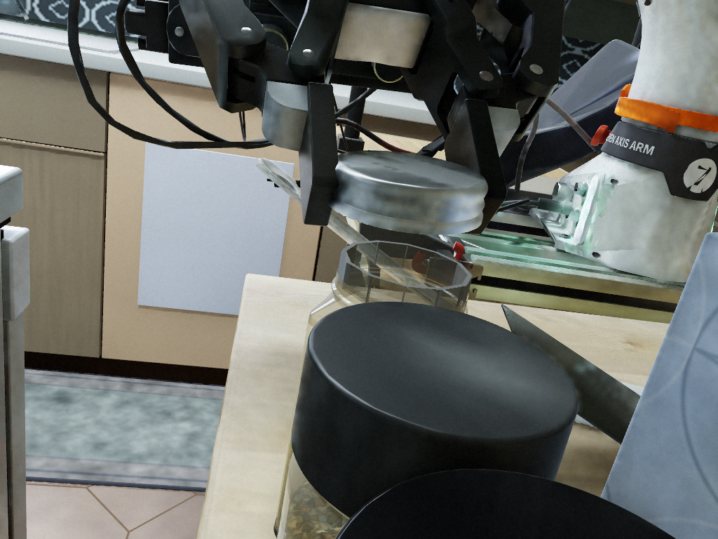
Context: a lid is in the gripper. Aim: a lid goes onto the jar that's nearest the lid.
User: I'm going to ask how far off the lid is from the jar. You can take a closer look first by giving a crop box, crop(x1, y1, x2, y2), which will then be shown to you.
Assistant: crop(250, 110, 520, 380)
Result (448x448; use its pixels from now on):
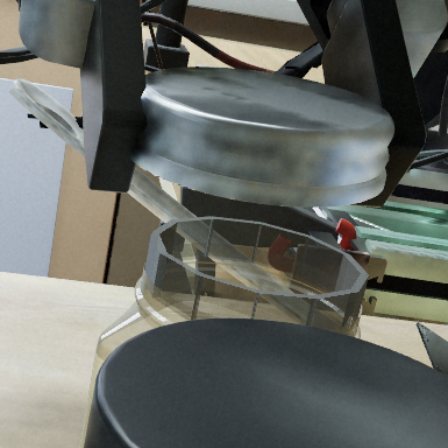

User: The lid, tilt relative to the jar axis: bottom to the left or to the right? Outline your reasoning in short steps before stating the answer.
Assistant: Bottom at (254, 162)
10 mm back along its center line: (263, 104)
If it were straight, that would be at (265, 104)
The difference has a component of 2.5 px to the left
At about 6.02 px/mm, that's 2.5 / 6.02 = 0.4 mm
Its rear end leans asin(0.4 / 10) = 2° that way, so its bottom points to the right
Final answer: right

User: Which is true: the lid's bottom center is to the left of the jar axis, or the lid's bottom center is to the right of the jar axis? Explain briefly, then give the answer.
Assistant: Bottom at (254, 162), jar at (259, 253)
Gap along the axis ≈ 15.4 mm
Pushed straight on, it lands at (236, 247)
Its miss has a component of 23.1 px to the left
Scale that way ≈ 5.74 px/mm
Offset = 23.1 / 5.74 = 4.0 mm
Final answer: left

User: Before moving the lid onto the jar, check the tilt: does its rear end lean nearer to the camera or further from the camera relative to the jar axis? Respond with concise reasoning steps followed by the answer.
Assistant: If it were straight, the lid would be seen about 77° from end-on
It's seen about 74° from end-on
Its rear end leans 77 - 74 = 3° nearer to the camera, so its bottom points further from the camera
Final answer: nearer
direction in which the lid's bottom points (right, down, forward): [-0.12, 0.92, 0.38]
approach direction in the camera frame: [-0.17, 0.93, 0.34]
